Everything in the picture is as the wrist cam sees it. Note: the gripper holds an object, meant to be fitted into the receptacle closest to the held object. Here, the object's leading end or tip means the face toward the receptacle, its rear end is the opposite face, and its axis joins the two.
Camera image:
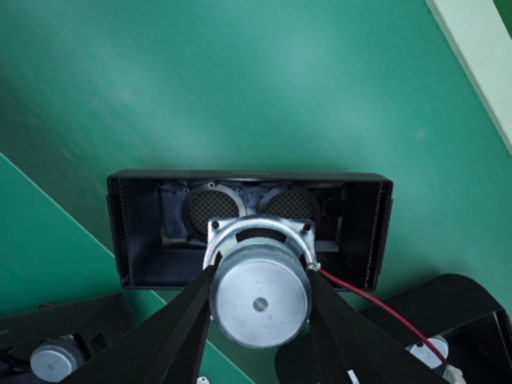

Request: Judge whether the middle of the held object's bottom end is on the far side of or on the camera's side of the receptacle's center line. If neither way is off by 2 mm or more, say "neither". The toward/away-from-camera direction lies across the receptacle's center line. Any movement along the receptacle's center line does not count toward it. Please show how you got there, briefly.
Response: Leading end at (259, 268), receptacle at (250, 237)
Gap along the axis ≈ 40.0 mm
Pushed straight in, it lands at (258, 239)
Its miss has a component of 1.4 px away from the camera
Scale that way ≈ 1.17 px/mm
Offset = 1.4 / 1.17 = 1.2 mm
=> neither
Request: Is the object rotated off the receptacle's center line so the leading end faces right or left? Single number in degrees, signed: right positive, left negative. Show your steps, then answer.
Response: Leading end at (259, 268)
50 mm back along its center line: (261, 329)
If it were straight, that would be at (263, 348)
The difference has a component of 2.8 px left
At about 2.76 px/mm, that's 2.8 / 2.76 = 1.0 mm
Its rear end leans asin(1.0 / 50) = 1° that way, so its leading end points right
=> 1
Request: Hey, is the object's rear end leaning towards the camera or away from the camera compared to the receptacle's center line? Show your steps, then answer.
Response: If it were straight, the object would be seen about 33° from end-on
It's seen about 24° from end-on
Its rear end leans 33 - 24 = 9° towards the camera, so its leading end points away from the camera
=> Towards
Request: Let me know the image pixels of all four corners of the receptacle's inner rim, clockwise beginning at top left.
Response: (118, 176), (381, 180), (364, 291), (132, 289)
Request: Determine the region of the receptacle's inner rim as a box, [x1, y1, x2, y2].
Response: [118, 176, 381, 291]
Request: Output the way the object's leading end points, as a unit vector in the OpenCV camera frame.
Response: [0.01, -0.06, 1.00]
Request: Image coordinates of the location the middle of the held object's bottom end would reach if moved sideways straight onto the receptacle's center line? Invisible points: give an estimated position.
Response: (248, 266)
